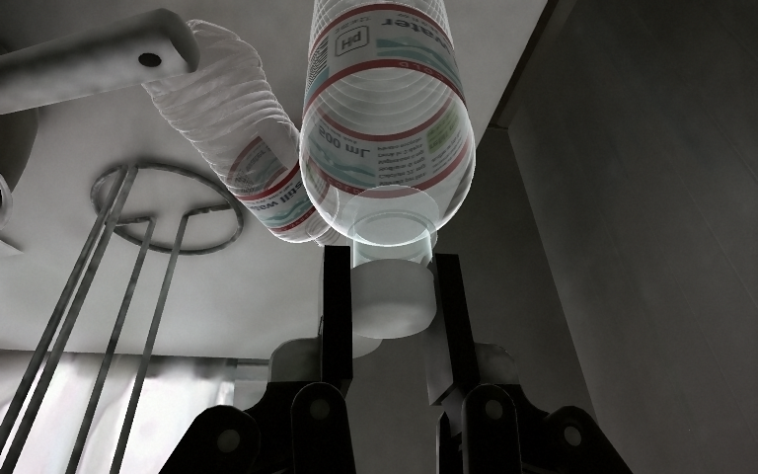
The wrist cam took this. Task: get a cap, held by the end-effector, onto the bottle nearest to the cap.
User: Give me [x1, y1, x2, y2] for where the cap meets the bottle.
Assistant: [290, 170, 510, 390]
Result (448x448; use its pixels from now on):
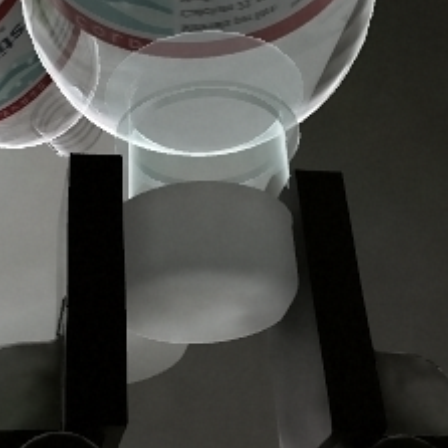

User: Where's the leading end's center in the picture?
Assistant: (197, 234)

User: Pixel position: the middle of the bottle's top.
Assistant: (207, 146)

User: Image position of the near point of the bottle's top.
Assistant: (204, 87)

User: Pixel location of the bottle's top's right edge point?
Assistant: (300, 140)

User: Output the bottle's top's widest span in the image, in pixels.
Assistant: 186 px

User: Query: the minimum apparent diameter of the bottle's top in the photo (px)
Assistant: 108 px

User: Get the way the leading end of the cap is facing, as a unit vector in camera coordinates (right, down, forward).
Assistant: [-0.05, -0.80, 0.59]

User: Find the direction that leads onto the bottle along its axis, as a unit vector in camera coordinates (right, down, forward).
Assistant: [-0.04, -0.80, 0.59]

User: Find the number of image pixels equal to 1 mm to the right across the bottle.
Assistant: 6.5

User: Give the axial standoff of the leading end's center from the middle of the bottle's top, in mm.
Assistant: 15.2 mm

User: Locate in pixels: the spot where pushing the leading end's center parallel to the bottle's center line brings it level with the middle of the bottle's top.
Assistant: (193, 148)

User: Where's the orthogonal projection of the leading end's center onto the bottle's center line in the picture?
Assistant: (212, 231)

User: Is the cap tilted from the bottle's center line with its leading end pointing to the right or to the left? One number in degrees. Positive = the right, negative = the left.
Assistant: -1

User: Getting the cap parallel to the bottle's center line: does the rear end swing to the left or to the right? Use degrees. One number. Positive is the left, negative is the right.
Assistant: 1

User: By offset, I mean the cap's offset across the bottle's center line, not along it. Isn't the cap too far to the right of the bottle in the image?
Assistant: No

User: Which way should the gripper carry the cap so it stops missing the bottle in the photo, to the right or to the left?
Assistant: It should carry it to the right.

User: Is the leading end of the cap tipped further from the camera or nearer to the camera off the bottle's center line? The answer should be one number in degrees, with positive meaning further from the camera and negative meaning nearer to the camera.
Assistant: 0

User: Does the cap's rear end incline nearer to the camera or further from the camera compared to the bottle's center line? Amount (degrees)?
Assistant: 0°
